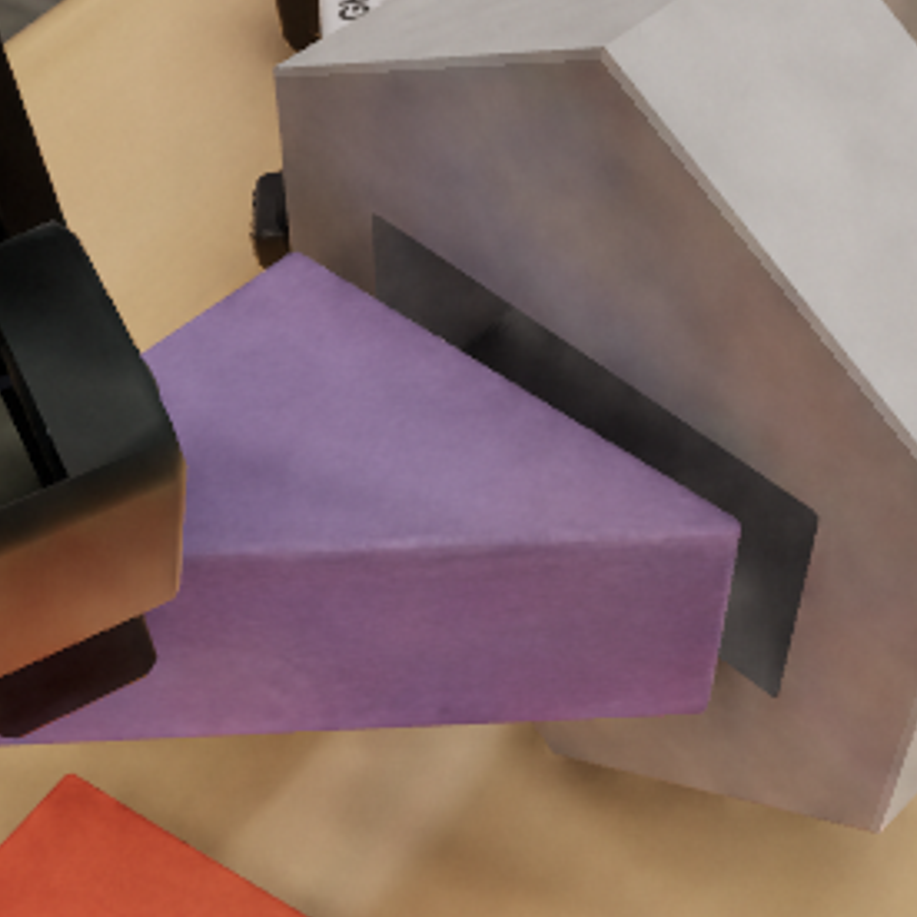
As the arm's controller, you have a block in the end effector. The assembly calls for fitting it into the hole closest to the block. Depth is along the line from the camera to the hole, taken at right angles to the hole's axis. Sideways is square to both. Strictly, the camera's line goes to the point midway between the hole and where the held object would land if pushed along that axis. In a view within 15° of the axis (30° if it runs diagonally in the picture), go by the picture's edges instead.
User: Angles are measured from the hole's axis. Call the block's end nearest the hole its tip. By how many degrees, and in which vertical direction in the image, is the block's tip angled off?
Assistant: 2° up
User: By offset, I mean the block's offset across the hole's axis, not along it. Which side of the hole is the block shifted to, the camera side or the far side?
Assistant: The far side, 5.0 mm.
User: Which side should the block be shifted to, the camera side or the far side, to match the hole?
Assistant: The camera side, 5.0 mm.
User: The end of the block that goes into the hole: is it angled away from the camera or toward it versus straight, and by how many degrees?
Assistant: Away from the camera, 3°
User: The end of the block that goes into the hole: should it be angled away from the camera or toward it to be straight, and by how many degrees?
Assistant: Toward the camera, 3°
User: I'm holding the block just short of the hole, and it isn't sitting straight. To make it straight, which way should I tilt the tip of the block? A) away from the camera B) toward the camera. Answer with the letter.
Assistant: B
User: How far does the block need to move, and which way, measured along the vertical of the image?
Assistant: 3.8 mm toward the bottom
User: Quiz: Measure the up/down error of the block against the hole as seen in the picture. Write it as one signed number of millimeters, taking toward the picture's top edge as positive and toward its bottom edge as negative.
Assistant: +3.8 mm
